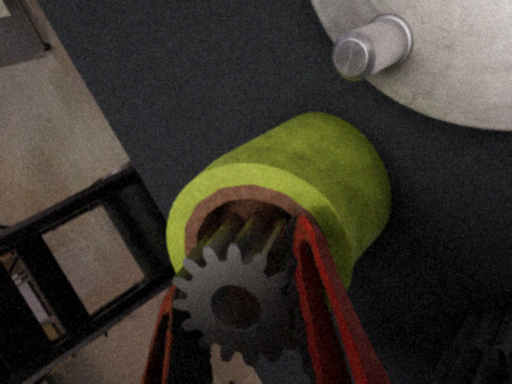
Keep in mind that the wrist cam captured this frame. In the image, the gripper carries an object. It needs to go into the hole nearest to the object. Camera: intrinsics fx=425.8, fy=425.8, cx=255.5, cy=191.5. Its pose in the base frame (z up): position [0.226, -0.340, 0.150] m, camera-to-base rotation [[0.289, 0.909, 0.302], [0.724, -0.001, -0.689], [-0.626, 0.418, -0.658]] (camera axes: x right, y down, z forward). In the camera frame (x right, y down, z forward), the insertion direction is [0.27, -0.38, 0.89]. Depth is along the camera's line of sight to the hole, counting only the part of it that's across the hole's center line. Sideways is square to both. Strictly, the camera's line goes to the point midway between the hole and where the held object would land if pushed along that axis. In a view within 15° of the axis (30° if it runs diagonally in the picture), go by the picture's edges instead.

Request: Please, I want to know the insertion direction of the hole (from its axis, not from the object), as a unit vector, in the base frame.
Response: [0.00, -0.42, -0.91]
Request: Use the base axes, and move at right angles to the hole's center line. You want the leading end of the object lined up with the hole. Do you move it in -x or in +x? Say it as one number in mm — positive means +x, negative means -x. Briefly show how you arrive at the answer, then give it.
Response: Move right ≈ -3.3 mm, along [0.64, 0.70, -0.32]
Move away from the camera ≈ -1.9 mm, along [0.77, -0.58, 0.27]
x: -3.3 × 0.64 + -1.9 × 0.77 = -3.6 mm
Answer: -3.6
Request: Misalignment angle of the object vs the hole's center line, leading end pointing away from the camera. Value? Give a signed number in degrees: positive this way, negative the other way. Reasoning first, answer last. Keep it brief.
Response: Leading end at (259, 266)
20 mm back along its center line: (241, 298)
If it were straight, that would be at (242, 301)
The difference has a component of 1.8 px towards the camera
At about 2.55 px/mm, that's 1.8 / 2.55 = 0.7 mm
Its tail end leans asin(0.7 / 20) = 2° that way, so its leading end points away from the camera
Answer: 2
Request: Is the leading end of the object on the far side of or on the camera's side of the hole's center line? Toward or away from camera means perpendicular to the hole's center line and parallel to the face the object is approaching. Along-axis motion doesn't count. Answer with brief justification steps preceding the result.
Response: Leading end at (259, 266), hole at (254, 255)
Gap along the axis ≈ 1.6 mm
Pushed straight in, it lands at (260, 263)
Its miss has a component of 4.5 px away from the camera
Scale that way ≈ 2.36 px/mm
Offset = 4.5 / 2.36 = 1.9 mm
Answer: Far side
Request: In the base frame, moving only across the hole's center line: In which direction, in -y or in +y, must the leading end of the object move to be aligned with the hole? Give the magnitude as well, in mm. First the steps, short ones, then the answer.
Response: Move right ≈ -3.3 mm, along [0.64, 0.70, -0.32]
Move away from the camera ≈ -1.9 mm, along [0.77, -0.58, 0.27]
y: -3.3 × 0.7 + -1.9 × -0.58 = -1.2 mm
Answer: -y, 1.2 mm
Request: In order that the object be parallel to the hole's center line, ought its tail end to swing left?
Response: No
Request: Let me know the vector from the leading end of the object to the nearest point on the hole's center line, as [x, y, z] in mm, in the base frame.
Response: [-3.6, -1.2, 0.6]
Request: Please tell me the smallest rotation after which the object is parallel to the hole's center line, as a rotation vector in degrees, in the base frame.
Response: [0, 3, -1]
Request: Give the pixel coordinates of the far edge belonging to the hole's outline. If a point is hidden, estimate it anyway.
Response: (232, 298)
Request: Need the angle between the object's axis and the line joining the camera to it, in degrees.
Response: 34 deg
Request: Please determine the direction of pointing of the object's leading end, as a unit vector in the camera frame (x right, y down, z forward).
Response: [0.28, -0.33, 0.90]
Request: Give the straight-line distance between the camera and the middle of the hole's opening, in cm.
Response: 15.0 cm
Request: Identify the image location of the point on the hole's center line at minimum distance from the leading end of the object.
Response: (252, 257)
